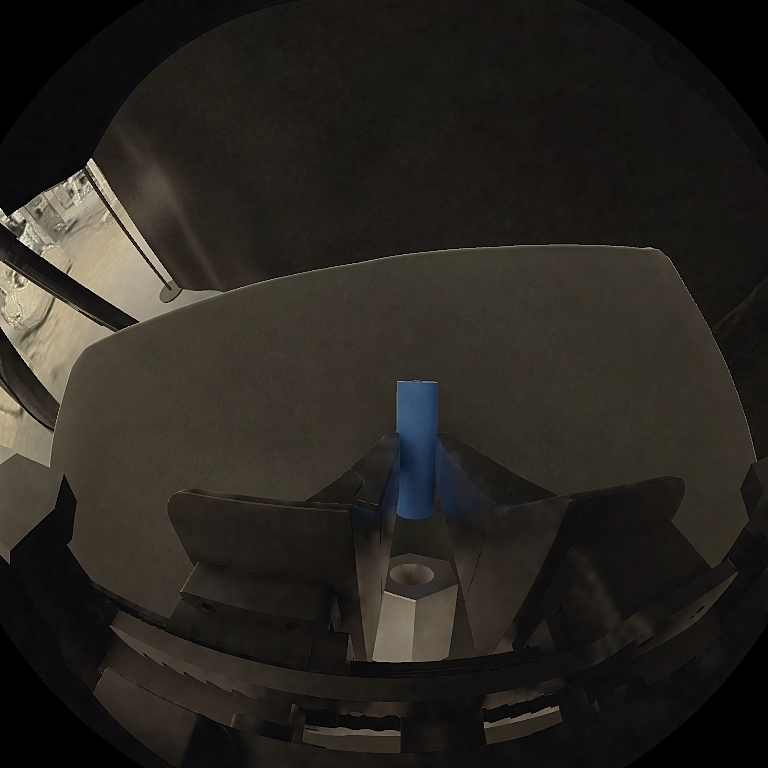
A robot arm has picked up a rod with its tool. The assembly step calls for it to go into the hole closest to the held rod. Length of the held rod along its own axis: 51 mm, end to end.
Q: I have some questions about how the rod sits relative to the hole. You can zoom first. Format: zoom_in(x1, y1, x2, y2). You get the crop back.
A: zoom_in(300, 380, 570, 650)
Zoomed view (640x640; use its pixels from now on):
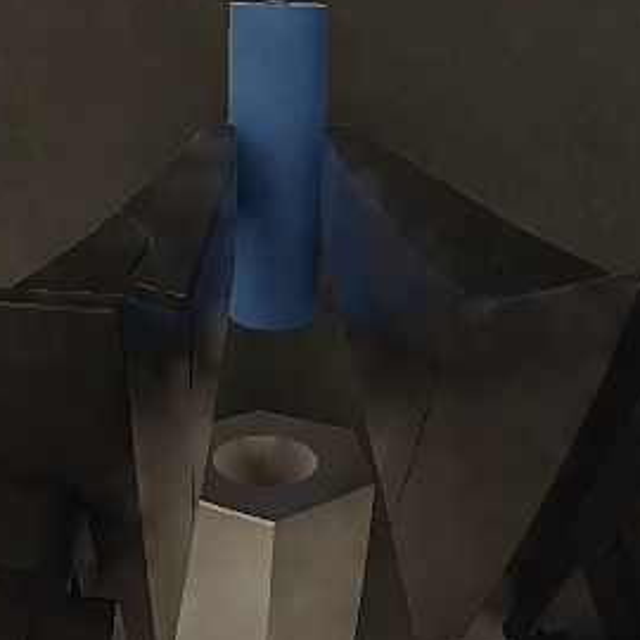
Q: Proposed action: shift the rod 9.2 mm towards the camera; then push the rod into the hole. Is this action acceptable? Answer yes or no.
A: No. Tilt the rod's back end 6 degrees away from the camera, pivoting on its leading end. Then make that move, and slide it straight in.
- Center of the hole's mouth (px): [265, 459]
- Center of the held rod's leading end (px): [272, 316]
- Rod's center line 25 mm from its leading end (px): [276, 170]
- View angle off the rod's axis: 63 degrees
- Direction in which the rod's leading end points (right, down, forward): [0.00, 1.00, 0.05]
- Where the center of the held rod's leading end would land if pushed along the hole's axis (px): [268, 432]
